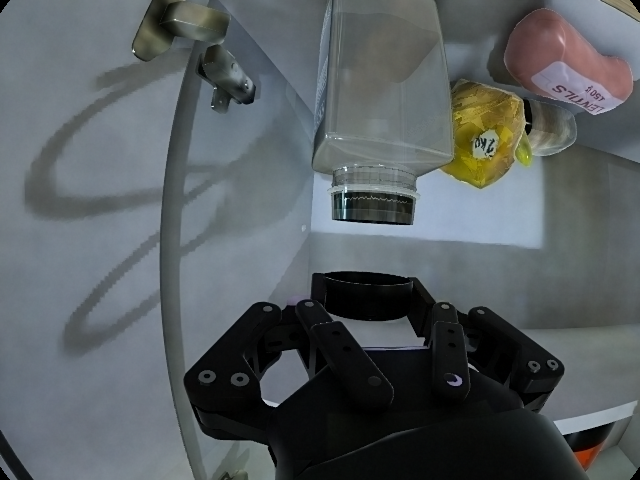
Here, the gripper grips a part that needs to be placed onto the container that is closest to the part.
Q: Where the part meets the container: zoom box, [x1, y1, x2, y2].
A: [290, 180, 450, 340]
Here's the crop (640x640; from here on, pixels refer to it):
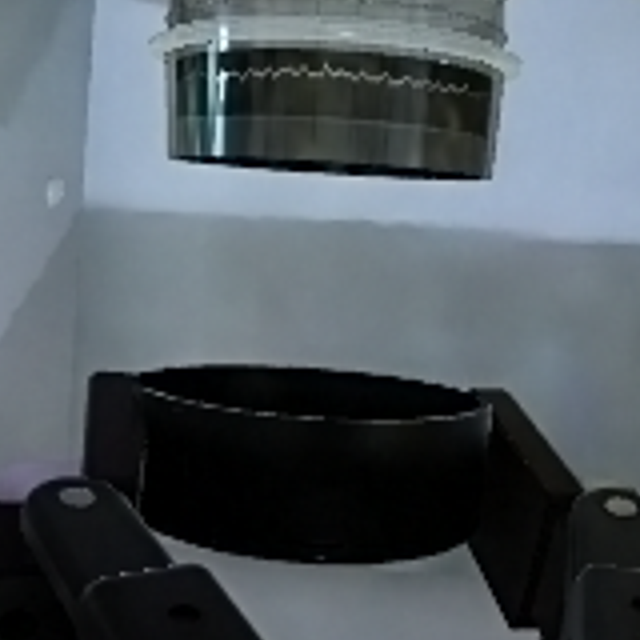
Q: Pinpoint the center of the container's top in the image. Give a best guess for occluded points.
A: (329, 168)
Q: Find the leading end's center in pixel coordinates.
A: (310, 389)
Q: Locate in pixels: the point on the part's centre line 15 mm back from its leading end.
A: (302, 485)
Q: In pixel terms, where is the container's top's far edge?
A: (329, 174)
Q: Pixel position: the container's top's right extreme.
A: (491, 180)
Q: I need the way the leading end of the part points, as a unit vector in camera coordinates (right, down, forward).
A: [0.06, -1.00, -0.01]
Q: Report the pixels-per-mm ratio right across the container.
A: 6.7
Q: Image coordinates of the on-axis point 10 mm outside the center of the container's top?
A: (325, 236)
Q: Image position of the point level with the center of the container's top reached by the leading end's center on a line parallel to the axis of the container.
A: (326, 168)
